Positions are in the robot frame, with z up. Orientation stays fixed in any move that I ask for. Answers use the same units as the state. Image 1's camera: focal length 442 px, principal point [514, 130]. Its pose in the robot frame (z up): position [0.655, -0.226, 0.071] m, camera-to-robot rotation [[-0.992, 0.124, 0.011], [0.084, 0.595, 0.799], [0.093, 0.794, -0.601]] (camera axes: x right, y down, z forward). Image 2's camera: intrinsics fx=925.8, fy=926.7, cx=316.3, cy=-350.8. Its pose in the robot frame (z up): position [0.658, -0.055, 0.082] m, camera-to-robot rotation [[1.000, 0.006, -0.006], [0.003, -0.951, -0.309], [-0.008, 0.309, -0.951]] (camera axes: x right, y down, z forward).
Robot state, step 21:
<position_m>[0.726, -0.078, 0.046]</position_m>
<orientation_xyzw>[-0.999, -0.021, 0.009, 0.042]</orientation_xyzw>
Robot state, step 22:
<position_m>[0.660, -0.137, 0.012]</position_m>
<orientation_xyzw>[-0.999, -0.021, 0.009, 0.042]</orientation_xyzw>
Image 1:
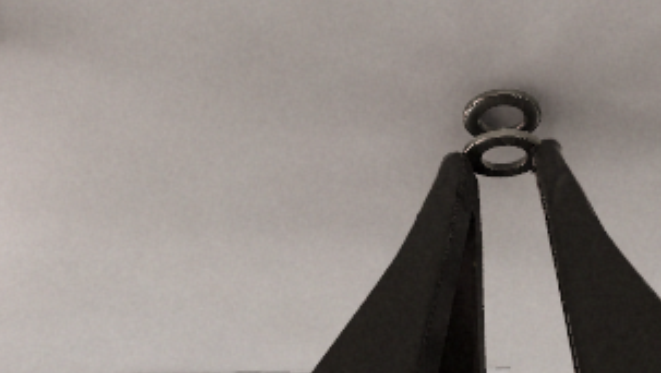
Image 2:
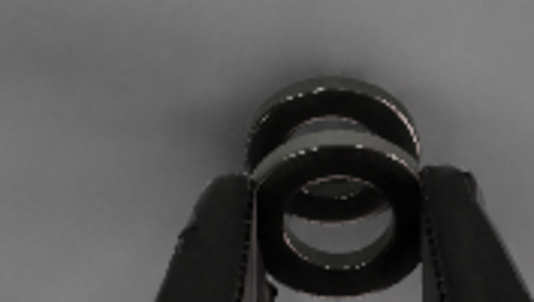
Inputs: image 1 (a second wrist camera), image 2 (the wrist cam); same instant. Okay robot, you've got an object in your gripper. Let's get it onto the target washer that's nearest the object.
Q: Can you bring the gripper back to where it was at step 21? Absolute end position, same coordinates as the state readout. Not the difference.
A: [0.726, -0.078, 0.046]
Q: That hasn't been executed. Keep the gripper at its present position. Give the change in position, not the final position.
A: [0.000, 0.000, 0.000]
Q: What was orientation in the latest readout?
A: [-0.999, -0.021, 0.009, 0.042]
